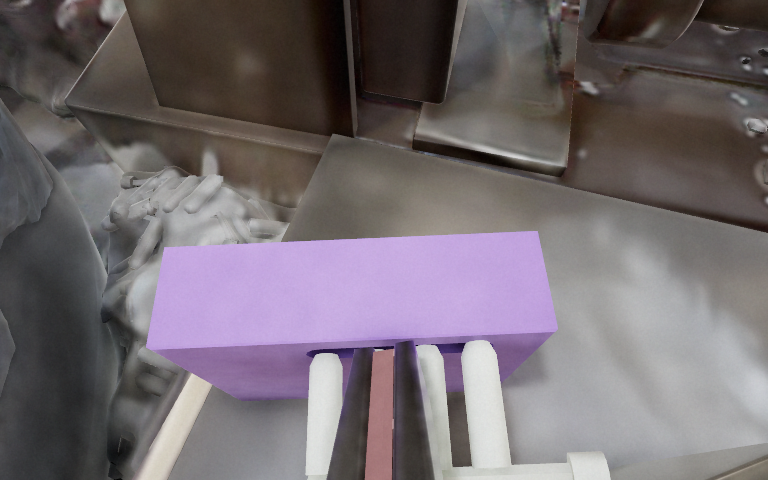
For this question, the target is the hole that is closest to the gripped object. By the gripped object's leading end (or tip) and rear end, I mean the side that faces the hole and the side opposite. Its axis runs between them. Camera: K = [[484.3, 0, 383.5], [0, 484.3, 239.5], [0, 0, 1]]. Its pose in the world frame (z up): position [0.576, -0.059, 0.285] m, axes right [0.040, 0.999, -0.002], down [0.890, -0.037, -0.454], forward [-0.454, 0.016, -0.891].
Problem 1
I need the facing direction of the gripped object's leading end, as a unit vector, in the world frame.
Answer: [-1.00, 0.01, 0.00]
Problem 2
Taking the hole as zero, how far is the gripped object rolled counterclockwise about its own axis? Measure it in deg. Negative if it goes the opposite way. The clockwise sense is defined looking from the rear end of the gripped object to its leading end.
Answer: 11
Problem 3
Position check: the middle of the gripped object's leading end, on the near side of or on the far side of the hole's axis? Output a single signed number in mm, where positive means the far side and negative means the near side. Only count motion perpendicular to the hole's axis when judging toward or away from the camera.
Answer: -4
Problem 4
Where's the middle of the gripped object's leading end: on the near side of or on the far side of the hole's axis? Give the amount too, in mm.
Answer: near side, 4 mm
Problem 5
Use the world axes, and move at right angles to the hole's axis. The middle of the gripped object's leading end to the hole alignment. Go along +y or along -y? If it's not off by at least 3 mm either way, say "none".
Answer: none
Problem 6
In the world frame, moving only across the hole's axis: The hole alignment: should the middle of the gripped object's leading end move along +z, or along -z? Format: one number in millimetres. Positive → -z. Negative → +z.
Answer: 4
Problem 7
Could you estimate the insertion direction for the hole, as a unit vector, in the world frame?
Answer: [-1.00, 0.00, 0.00]
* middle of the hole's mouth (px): (399, 350)
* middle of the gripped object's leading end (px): (399, 349)
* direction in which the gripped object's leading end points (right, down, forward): [-0.03, -0.89, 0.45]
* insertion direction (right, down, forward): [-0.04, -0.89, 0.45]
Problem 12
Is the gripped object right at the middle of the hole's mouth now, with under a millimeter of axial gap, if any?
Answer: yes
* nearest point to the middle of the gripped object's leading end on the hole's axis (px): (400, 353)
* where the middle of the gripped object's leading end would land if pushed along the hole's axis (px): (399, 347)
